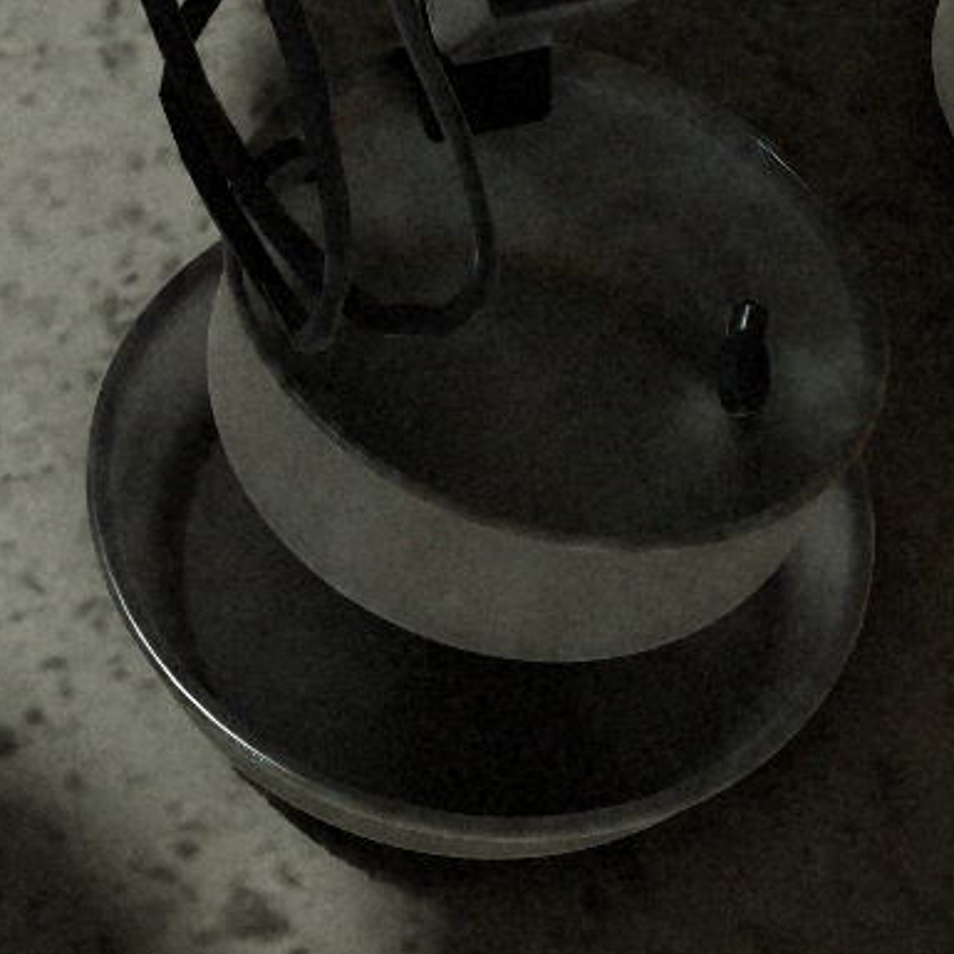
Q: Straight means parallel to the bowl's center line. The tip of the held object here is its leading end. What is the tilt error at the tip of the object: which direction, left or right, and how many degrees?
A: Left, 5°
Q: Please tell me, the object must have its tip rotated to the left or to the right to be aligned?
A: To the right.
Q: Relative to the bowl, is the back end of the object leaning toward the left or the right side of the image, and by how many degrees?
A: Toward the right side, 5 degrees
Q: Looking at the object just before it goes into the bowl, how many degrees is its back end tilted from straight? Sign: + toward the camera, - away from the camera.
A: -8°
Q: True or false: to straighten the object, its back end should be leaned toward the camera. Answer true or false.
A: true
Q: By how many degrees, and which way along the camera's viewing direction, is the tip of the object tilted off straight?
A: 8° toward the camera
